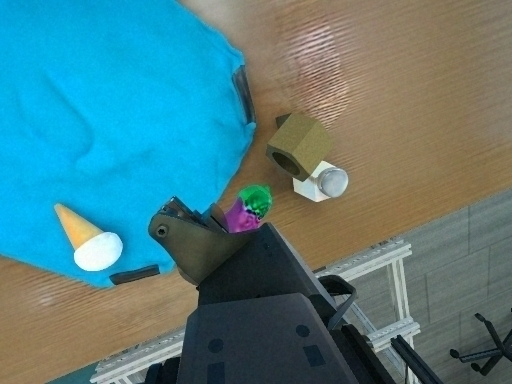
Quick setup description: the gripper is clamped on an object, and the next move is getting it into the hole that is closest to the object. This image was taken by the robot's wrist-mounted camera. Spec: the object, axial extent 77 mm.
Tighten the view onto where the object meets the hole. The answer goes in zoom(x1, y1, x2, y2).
zoom(180, 140, 340, 300)
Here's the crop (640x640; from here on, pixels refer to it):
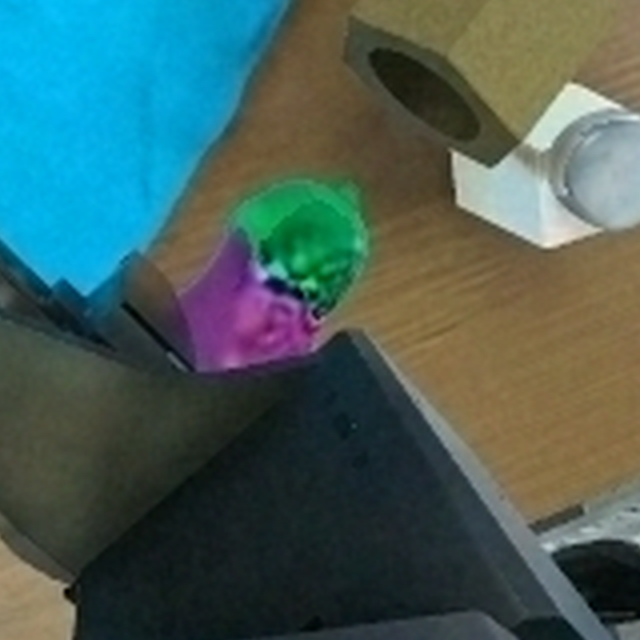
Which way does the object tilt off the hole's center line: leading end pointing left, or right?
Right
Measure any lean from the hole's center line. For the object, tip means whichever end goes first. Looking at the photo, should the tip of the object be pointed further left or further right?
It should be pointed further left.
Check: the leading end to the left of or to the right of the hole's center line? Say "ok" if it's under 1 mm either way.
ok
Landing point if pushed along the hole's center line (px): [429, 90]
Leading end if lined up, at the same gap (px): [350, 190]
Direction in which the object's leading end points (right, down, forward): [0.67, -0.73, 0.13]
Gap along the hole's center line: 26 mm
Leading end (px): [353, 186]
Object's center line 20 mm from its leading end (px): [286, 260]
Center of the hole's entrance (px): [423, 97]
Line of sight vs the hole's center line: 70°
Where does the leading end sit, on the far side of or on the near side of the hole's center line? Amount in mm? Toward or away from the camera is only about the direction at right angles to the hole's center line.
Hard to tell from this view: probably between 8 mm to the near side and 2 mm to the far side. I'd look again from closer, or from another side.
